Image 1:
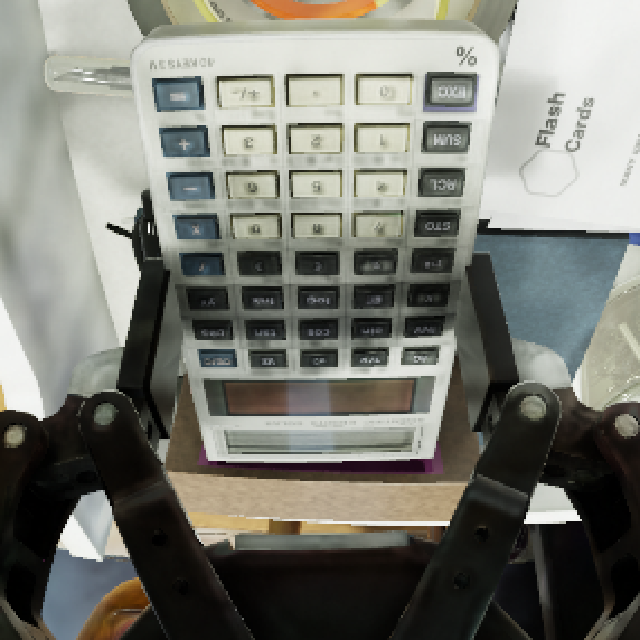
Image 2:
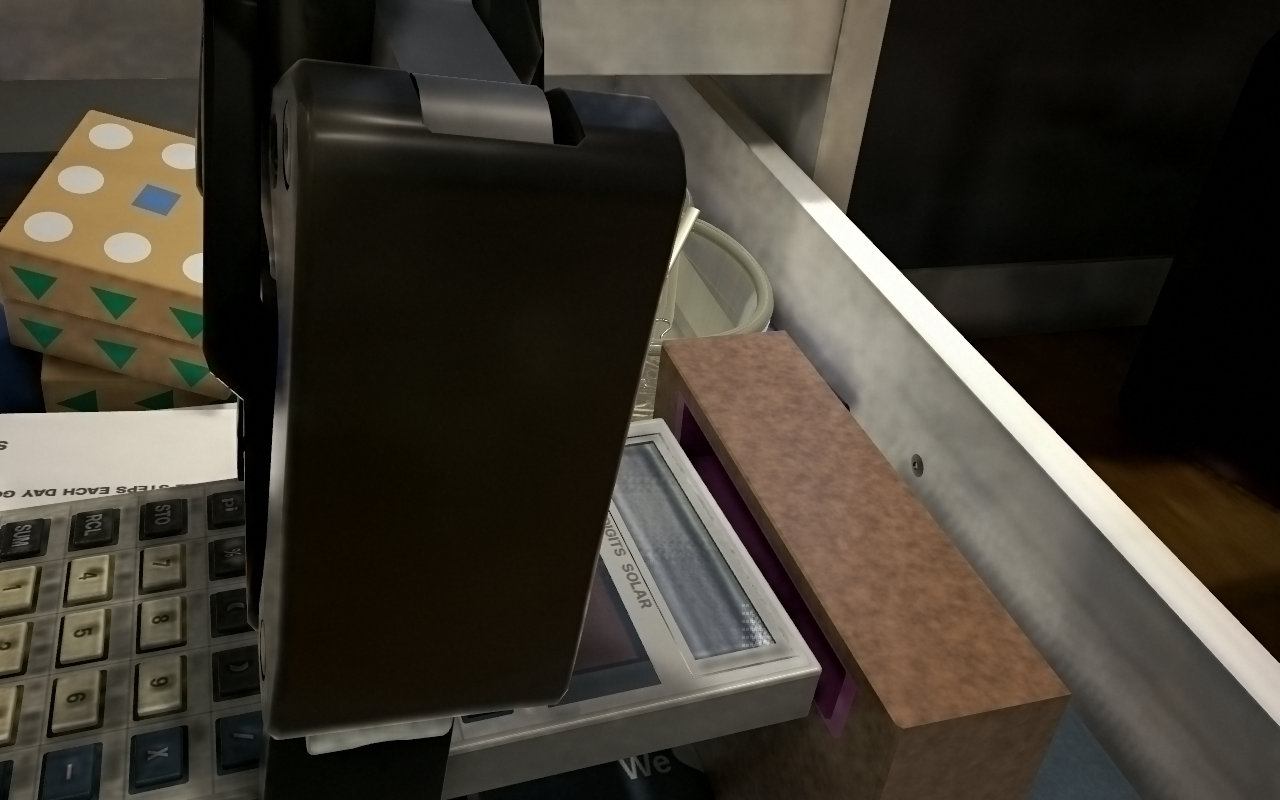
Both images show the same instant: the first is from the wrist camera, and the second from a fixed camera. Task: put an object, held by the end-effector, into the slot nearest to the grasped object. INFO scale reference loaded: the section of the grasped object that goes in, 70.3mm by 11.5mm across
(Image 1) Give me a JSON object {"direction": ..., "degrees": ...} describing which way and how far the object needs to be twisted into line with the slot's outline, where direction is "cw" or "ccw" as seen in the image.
{"direction": "cw", "degrees": 3}

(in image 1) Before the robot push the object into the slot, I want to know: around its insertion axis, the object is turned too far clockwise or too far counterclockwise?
Too far counterclockwise

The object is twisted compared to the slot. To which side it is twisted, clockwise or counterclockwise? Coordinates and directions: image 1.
Counterclockwise

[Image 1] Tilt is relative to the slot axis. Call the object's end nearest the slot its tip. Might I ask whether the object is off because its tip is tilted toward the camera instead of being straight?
Yes

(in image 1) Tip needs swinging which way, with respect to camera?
Away from the camera.
